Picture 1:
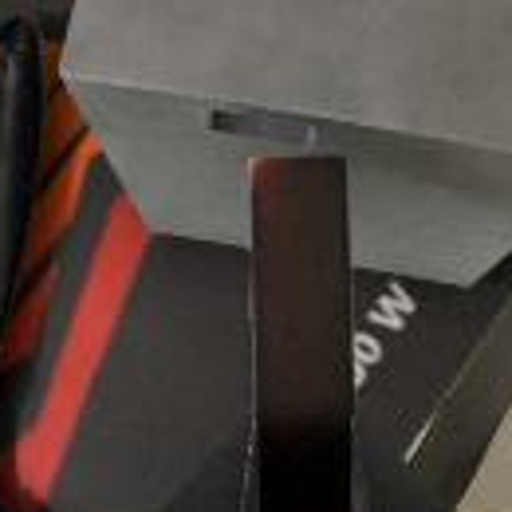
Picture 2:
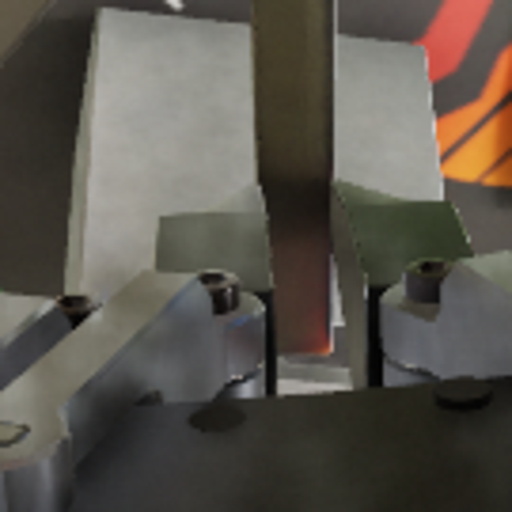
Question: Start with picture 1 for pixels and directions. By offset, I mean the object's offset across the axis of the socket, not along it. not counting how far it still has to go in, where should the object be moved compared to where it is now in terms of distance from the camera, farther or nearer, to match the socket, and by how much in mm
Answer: farther, 3 mm
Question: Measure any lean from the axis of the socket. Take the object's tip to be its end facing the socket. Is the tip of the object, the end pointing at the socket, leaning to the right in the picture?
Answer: No
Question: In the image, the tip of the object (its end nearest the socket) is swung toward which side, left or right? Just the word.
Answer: left
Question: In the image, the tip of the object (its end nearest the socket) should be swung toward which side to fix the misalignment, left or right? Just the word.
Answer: right
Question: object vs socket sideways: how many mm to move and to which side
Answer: 5 mm, left
